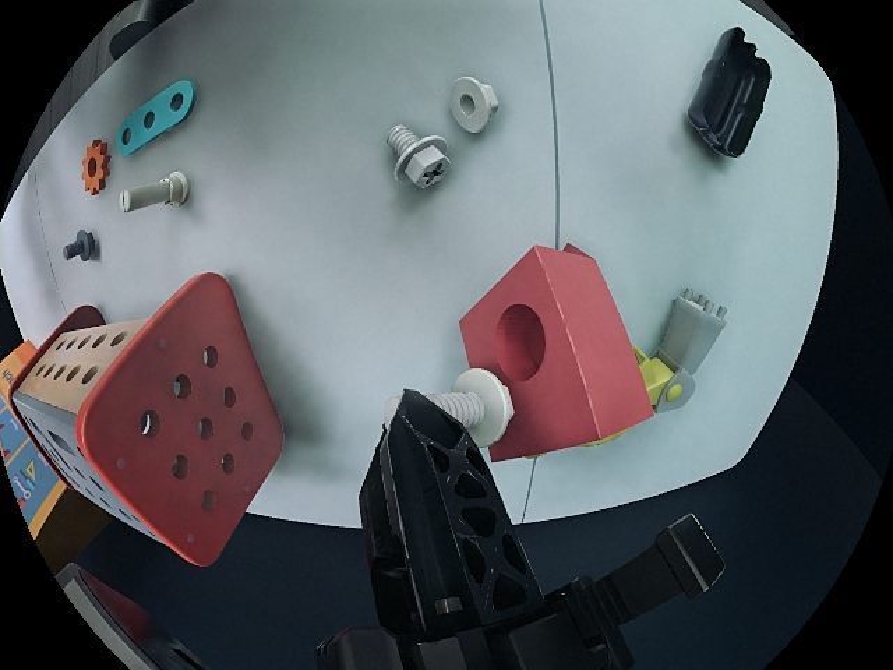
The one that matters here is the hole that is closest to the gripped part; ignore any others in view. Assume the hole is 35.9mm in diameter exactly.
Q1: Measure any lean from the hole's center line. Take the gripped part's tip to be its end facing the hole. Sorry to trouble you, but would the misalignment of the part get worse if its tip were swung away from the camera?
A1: Yes
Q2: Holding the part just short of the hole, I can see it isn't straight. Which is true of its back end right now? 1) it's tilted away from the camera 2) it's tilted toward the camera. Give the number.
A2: 2
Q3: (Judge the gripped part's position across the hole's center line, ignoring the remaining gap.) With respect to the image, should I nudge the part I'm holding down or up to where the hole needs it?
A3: up
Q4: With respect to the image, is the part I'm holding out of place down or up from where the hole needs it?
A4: down
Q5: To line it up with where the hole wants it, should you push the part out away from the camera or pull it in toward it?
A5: Pull in
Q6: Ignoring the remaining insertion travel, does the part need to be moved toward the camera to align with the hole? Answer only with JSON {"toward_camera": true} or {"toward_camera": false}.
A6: {"toward_camera": true}
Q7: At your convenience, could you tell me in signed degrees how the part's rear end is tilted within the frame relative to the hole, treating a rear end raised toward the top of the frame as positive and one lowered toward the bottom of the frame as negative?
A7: +2°
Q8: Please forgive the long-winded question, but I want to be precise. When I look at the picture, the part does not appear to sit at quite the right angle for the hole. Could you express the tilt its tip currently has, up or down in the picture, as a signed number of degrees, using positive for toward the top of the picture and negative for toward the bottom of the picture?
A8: -2°
